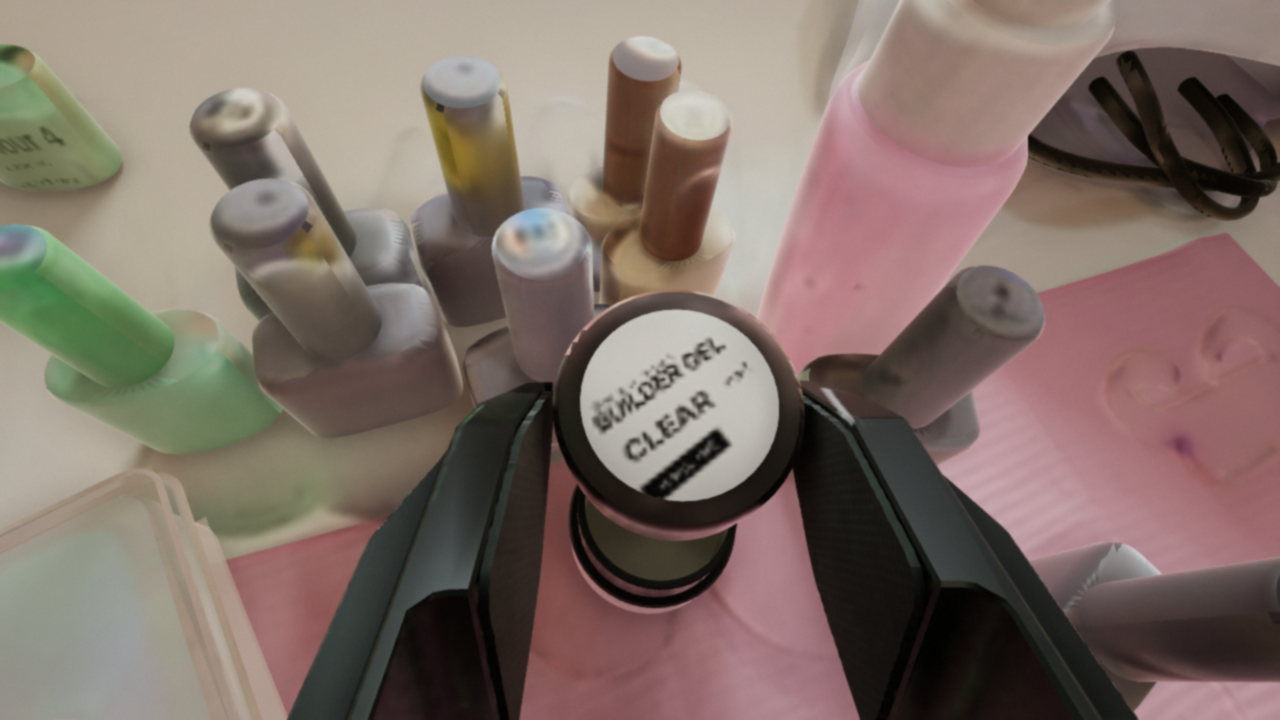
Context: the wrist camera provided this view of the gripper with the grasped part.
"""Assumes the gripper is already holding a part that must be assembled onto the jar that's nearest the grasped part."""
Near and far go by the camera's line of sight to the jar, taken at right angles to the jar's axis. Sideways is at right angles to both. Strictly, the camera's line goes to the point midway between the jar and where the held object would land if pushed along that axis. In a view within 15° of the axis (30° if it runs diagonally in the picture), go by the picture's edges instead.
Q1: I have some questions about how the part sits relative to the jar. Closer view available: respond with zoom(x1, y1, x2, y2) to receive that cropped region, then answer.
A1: zoom(500, 290, 880, 670)
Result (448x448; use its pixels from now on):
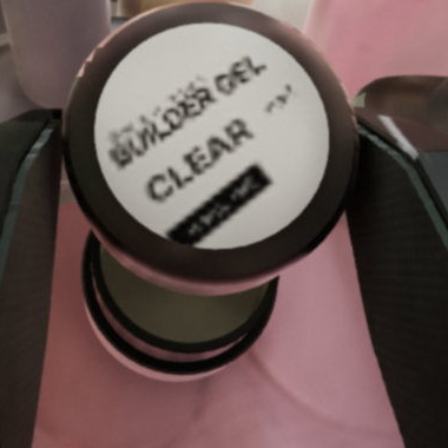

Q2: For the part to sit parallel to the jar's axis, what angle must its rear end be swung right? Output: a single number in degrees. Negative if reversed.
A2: 0

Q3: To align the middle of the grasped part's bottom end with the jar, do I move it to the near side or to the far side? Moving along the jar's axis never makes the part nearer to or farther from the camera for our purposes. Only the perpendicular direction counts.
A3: near side

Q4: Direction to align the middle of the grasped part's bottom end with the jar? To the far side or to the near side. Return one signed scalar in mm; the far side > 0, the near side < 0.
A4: -6

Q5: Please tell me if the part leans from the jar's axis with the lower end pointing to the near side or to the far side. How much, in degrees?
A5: 7° to the far side

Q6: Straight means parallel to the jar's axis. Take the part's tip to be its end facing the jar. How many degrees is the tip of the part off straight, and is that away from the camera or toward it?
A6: 7°, away from the camera
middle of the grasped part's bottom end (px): [203, 161]
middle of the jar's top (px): [186, 251]
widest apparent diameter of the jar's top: 194 px
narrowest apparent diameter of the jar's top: 186 px
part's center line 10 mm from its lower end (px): [209, 142]
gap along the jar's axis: 26 mm
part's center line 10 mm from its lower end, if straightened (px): [213, 134]
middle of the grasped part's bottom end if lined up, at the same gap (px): [207, 206]
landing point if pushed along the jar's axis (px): [184, 214]
